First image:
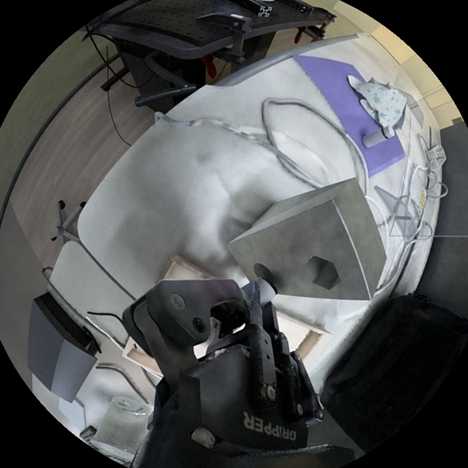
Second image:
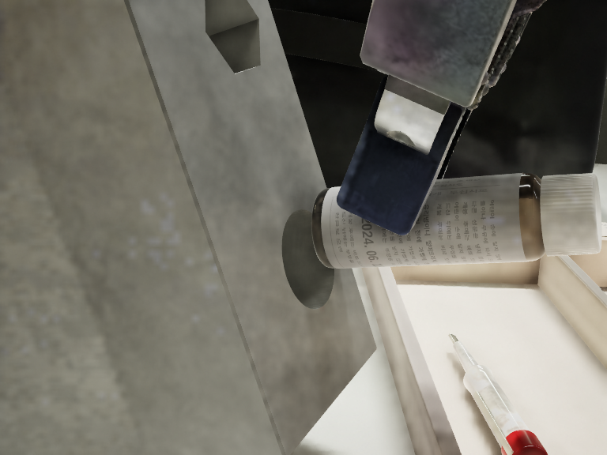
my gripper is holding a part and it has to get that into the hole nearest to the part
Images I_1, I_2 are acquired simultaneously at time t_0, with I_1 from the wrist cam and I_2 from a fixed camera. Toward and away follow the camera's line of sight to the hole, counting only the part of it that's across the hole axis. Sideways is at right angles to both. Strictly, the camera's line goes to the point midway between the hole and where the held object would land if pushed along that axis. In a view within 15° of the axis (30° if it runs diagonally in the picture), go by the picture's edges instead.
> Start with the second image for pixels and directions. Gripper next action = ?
Swing the part's back end 7° up in the image and 7° closer to the camera, pivoting on its leading end. Shift the part 8.0 mm down in the image and 6.2 mm closer to the camera. Then push it straight in.
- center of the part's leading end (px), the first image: (269, 284)
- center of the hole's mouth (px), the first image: (264, 275)
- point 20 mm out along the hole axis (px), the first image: (249, 287)
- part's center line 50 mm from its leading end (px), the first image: (228, 320)
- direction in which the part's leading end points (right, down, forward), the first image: [0.76, -0.57, 0.31]
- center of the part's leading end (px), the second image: (324, 228)
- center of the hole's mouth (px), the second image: (309, 258)
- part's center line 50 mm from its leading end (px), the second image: (494, 218)
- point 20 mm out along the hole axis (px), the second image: (370, 248)
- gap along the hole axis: 3.3 mm
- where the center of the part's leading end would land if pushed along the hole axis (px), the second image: (314, 230)
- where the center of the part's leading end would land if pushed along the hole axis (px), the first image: (271, 282)
